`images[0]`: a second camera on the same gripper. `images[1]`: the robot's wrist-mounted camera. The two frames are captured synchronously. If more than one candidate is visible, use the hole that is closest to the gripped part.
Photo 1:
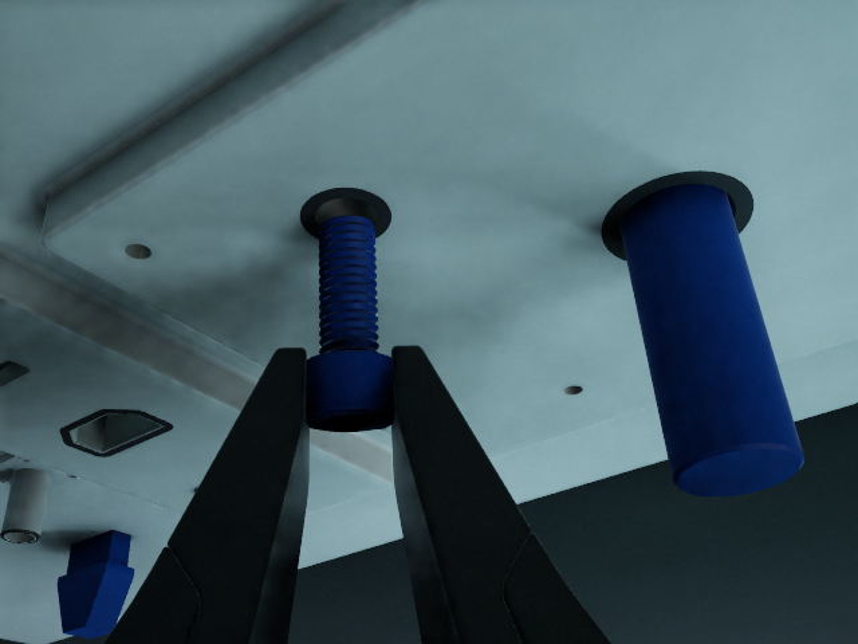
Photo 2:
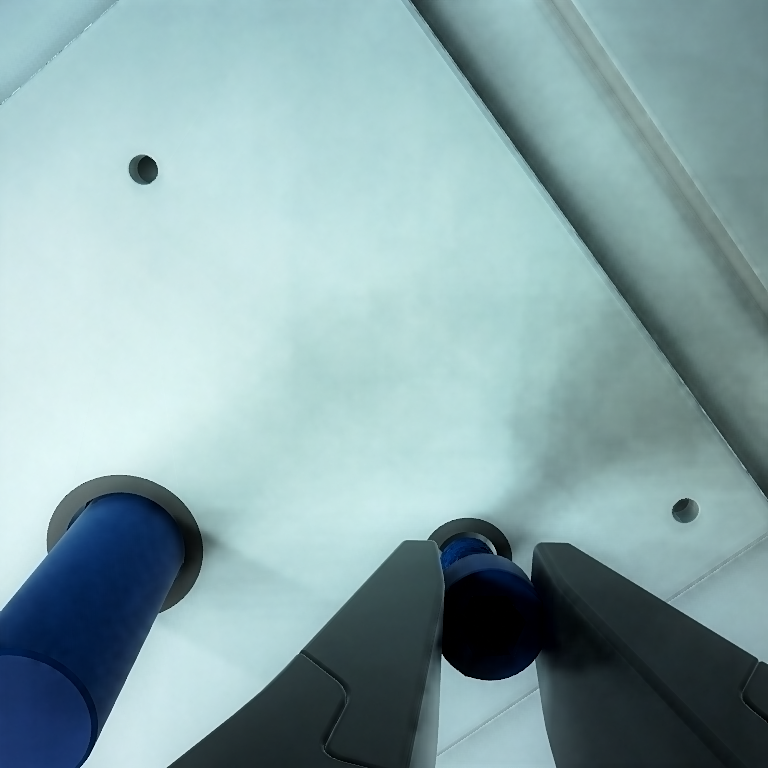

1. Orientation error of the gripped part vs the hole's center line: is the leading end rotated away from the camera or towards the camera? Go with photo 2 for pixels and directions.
Away
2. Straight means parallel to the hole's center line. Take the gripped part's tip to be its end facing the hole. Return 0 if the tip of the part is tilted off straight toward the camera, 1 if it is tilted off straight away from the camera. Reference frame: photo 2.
1
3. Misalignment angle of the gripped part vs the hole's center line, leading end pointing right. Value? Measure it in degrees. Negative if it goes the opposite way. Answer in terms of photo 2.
-2
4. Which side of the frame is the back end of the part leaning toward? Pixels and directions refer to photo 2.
Right
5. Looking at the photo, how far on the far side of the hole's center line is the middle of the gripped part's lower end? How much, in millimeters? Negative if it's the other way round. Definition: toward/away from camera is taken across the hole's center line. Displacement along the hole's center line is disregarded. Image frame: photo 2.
-0.2
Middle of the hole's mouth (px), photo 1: [346, 217]
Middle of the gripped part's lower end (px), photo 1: [347, 228]
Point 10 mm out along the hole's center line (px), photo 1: [346, 274]
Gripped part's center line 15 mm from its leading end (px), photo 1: [348, 326]
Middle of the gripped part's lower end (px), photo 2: [467, 564]
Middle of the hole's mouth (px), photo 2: [466, 560]
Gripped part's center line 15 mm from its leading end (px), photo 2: [478, 593]
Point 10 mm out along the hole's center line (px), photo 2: [473, 593]
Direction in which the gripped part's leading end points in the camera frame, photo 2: [0.00, -0.04, 1.00]
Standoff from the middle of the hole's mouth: 1.7 mm
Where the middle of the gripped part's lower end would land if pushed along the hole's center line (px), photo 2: [465, 559]
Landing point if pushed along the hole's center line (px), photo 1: [346, 218]
